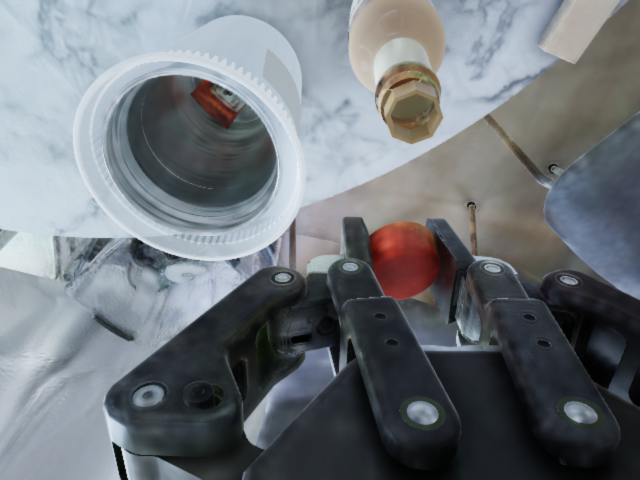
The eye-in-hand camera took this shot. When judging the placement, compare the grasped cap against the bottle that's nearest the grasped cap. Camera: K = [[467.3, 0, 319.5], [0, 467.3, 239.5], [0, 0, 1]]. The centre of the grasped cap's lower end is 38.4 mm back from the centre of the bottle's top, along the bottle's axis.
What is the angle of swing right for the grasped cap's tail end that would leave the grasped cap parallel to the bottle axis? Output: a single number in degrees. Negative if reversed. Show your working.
Leading end at [397, 249]
10 mm back along its center line: [402, 268]
If it were straight, that would be at [399, 268]
The difference has a component of 3.1 px right
At about 3.06 px/mm, that's 3.1 / 3.06 = 1.0 mm
Its tail end leans asin(1.0 / 10) = 6° that way, so its leading end points left
So: -6
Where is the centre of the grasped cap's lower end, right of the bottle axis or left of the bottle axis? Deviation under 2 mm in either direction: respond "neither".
left
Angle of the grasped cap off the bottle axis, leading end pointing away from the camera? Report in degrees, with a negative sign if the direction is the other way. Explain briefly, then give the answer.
If it were straight, the grasped cap would be seen about 40° from end-on
It's seen about 42° from end-on
Its tail end leans 42 - 40 = 2° away from the camera, so its leading end points towards the camera
So: -2
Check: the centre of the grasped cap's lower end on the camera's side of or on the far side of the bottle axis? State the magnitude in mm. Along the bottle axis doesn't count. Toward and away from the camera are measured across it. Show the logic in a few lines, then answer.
Leading end at [397, 249], bottle at [414, 118]
Gap along the axis ≈ 38.4 mm
Pushed straight on, it lands at [390, 190]
Its miss has a component of 66.1 px away from the camera
Scale that way ≈ 2.27 px/mm
Offset = 66.1 / 2.27 = 29.1 mm
So: far side, 29.1 mm
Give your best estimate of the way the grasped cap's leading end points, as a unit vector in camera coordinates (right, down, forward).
[-0.05, -0.62, 0.78]
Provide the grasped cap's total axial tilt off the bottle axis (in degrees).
6 degrees
